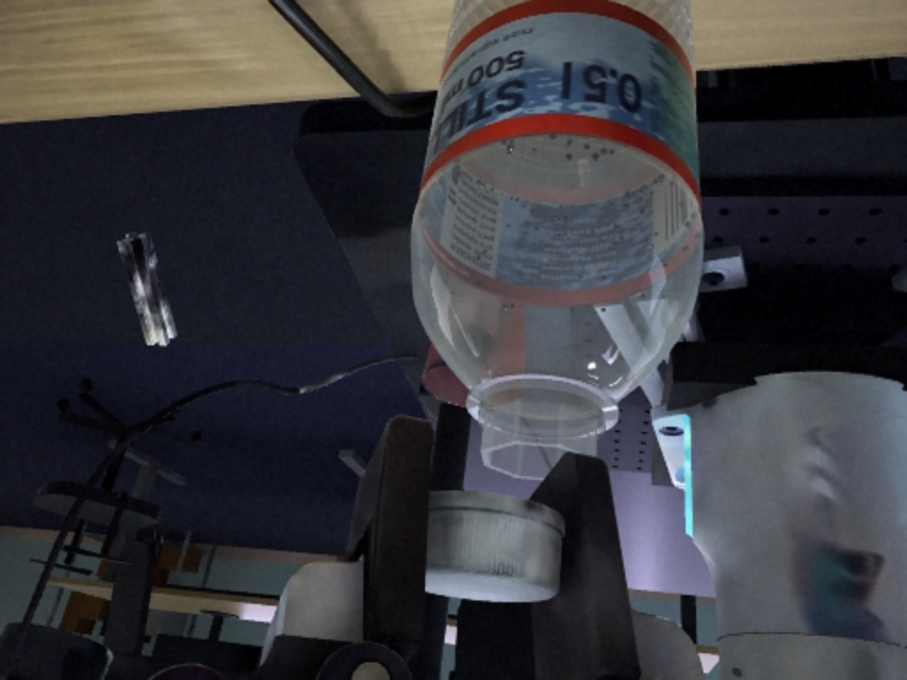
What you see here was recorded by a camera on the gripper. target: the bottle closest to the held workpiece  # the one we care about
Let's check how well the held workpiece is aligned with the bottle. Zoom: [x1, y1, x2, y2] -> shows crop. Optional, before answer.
[320, 290, 660, 630]
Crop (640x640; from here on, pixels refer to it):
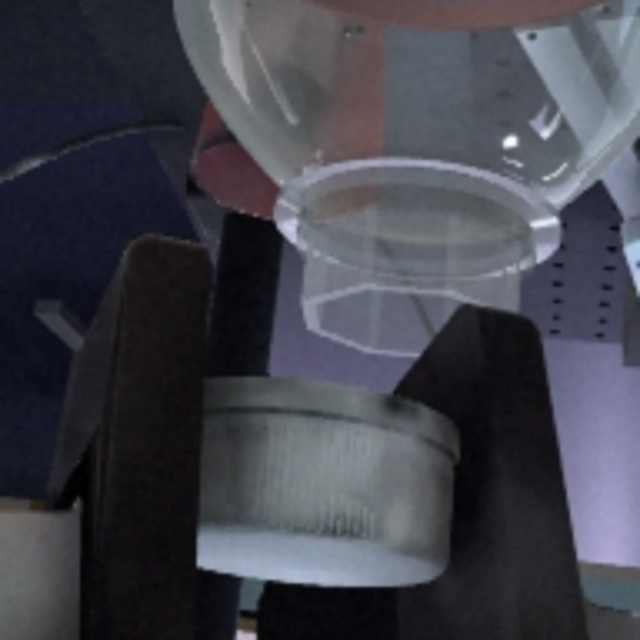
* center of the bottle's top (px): x=408, y=324
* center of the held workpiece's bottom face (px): x=301, y=422
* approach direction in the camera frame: [0.13, -0.88, 0.47]
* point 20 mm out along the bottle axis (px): x=393, y=522
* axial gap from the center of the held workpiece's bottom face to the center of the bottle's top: 14.4 mm
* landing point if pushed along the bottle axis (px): x=317, y=274
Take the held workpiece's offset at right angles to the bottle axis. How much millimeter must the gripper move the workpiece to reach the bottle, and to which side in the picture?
9.4 mm to the right
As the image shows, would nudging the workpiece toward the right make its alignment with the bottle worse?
No
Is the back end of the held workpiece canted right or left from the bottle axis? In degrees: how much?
1.3 deg right
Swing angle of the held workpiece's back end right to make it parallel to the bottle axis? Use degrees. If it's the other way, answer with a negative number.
-1.3
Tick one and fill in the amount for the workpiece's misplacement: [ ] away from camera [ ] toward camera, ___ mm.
Toward camera, 11.9 mm
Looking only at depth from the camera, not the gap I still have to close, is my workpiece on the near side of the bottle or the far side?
It's on the near side.
